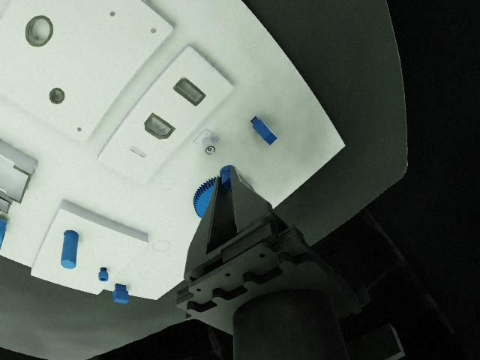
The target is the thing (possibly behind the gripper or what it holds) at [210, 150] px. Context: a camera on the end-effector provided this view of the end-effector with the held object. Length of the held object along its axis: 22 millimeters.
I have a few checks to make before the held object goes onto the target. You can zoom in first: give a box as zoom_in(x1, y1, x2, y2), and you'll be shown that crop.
zoom_in(180, 100, 280, 200)
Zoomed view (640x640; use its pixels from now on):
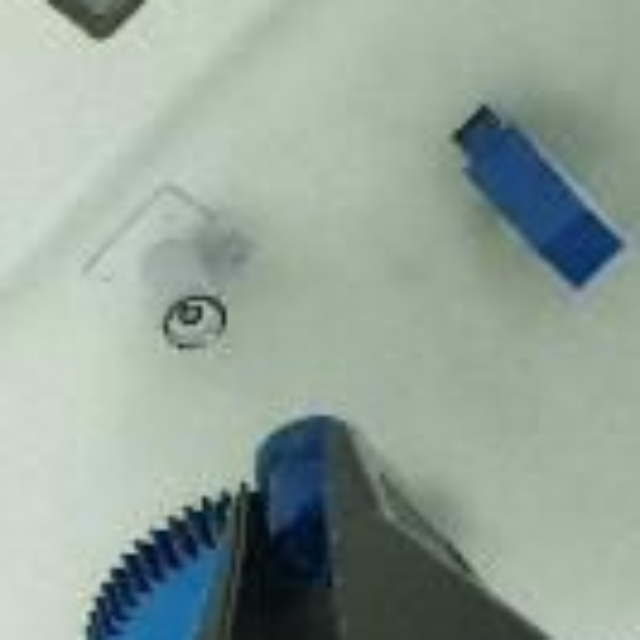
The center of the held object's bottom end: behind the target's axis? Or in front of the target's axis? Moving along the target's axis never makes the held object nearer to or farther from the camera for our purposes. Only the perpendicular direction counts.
behind
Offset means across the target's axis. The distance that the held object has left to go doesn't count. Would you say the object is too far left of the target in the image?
No
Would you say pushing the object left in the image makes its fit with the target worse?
No
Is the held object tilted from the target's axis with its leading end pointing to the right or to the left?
right
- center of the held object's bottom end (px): (310, 459)
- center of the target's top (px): (195, 324)
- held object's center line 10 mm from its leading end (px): (324, 511)
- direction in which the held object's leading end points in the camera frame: [-0.20, -0.65, 0.73]
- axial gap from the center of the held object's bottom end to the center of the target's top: 20 mm
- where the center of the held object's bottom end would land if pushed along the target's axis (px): (268, 371)
